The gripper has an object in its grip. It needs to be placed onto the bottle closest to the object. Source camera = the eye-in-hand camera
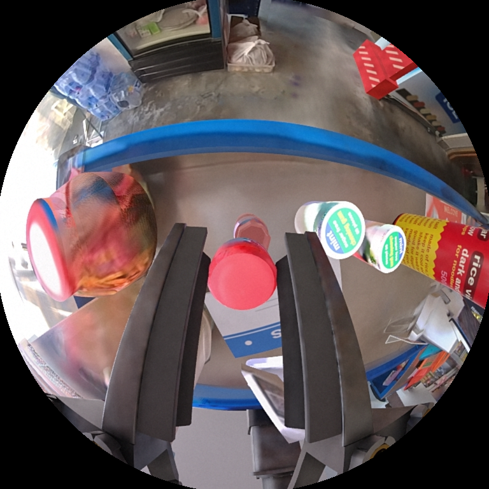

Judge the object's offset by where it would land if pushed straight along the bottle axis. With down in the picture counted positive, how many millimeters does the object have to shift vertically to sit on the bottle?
-5 mm

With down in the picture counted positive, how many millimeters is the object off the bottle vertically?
5 mm

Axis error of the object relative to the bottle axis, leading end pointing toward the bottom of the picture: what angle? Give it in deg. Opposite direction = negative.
0
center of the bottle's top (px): (253, 240)
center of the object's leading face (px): (241, 266)
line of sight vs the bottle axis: 13 degrees
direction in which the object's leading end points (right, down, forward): [-0.02, -0.24, 0.97]

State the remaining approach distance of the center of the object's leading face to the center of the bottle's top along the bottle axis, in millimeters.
Unclear when looking along the axis: probably 23 to 36 mm. A side view would settle it.
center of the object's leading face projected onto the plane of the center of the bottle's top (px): (241, 248)
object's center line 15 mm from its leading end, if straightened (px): (242, 279)
